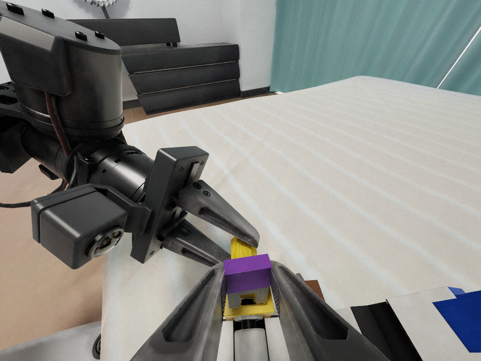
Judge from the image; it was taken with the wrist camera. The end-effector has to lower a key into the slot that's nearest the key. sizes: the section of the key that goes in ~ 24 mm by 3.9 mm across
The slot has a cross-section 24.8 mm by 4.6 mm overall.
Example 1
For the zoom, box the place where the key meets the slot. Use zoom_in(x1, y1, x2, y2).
zoom_in(190, 250, 290, 350)
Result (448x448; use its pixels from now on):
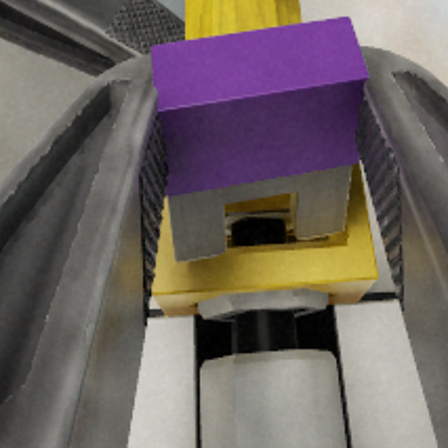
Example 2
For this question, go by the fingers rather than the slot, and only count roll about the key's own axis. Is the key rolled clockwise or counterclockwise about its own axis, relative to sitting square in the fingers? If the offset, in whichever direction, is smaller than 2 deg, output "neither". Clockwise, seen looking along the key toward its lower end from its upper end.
counterclockwise
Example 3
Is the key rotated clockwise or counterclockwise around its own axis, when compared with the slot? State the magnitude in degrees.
counterclockwise, 6 deg
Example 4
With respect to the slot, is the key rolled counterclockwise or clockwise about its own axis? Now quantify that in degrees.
counterclockwise, 6 deg
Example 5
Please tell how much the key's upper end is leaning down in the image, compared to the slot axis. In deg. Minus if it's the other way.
-14
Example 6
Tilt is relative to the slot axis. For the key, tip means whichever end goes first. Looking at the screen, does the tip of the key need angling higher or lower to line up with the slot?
Higher
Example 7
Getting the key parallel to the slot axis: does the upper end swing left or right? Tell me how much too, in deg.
0 deg
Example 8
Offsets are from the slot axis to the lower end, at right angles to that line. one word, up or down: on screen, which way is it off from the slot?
down
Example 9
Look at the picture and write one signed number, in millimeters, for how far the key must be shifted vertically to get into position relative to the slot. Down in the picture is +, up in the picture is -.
-2 mm
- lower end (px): (258, 241)
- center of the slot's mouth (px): (260, 223)
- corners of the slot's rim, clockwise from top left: (176, 202), (341, 191), (348, 244), (176, 257)
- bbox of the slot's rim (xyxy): [176, 191, 348, 257]
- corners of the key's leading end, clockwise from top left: (179, 244), (332, 216), (337, 237), (181, 267)
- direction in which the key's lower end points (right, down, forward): [0.02, 0.87, 0.49]
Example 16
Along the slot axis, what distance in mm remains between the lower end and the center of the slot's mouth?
Hard to tell from nearly end-on: about 0 to 11 mm. A look from the side would help.
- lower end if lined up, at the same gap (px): (260, 222)
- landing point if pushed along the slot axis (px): (258, 242)
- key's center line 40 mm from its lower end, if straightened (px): (262, 169)
